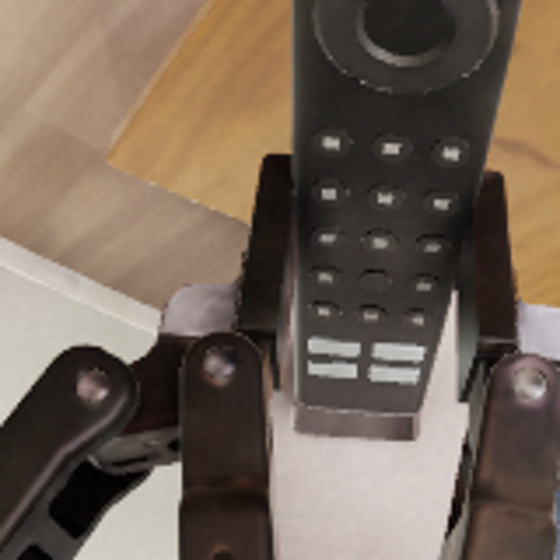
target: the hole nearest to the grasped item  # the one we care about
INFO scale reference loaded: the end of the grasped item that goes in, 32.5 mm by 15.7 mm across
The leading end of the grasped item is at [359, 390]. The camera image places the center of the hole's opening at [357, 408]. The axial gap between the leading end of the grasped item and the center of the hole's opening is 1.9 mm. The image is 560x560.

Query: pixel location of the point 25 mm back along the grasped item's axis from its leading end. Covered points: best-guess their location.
[366, 339]

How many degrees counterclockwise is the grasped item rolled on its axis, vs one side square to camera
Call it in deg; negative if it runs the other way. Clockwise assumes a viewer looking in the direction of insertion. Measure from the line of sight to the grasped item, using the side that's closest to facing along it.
+3

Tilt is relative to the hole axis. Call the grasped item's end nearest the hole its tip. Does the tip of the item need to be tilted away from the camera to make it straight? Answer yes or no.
yes

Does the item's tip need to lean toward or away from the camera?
It needs to lean away from the camera.

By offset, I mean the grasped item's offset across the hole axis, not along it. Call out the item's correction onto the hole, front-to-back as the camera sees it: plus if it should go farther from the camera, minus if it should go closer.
-4.5 mm

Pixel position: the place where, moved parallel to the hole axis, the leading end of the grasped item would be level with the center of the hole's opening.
[359, 392]
